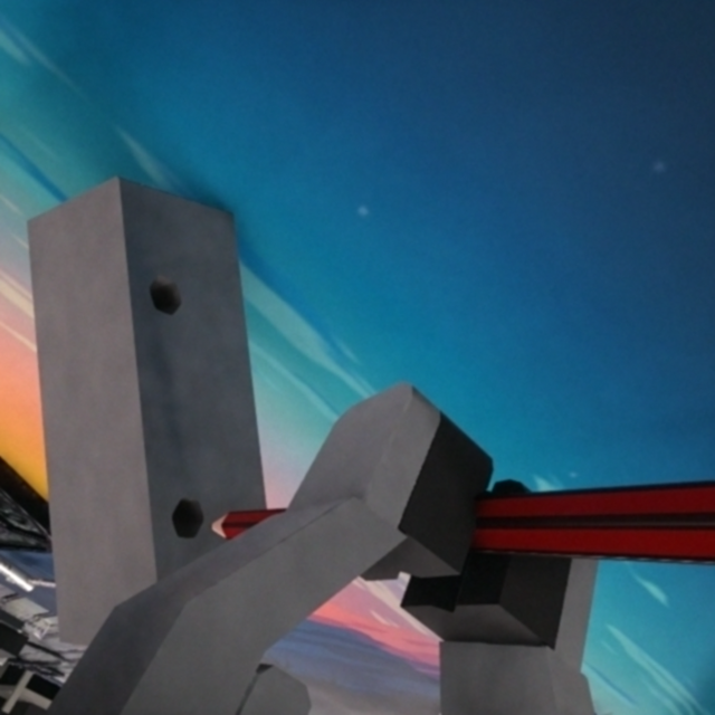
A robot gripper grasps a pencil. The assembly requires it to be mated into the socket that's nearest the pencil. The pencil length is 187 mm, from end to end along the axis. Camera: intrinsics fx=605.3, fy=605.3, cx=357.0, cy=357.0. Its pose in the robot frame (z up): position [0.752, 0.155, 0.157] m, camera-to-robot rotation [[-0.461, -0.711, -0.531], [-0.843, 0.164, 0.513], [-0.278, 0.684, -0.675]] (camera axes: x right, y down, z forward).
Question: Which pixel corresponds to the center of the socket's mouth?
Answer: (188, 518)

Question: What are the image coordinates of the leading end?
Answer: (210, 526)

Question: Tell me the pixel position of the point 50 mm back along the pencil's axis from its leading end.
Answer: (290, 525)

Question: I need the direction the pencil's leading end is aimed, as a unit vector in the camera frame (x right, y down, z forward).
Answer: [-0.51, 0.23, 0.83]

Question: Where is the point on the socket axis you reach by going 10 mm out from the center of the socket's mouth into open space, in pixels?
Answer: (215, 516)

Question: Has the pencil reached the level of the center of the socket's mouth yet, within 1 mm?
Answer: no

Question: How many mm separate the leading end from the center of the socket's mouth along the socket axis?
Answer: 8.4 mm

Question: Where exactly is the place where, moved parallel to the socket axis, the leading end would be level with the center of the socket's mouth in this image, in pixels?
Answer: (188, 526)

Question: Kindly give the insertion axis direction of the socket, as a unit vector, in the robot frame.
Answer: [0.00, 1.00, 0.00]

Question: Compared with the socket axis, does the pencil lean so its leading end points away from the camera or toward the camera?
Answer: away

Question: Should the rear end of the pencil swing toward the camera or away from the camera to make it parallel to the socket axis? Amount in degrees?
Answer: away, 27 degrees

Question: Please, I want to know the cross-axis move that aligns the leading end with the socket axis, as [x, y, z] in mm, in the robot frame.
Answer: [1.4, 0.0, -1.8]

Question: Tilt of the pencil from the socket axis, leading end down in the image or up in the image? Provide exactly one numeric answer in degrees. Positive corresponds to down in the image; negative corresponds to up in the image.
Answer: 0

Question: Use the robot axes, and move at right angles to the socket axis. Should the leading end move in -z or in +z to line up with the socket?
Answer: -z
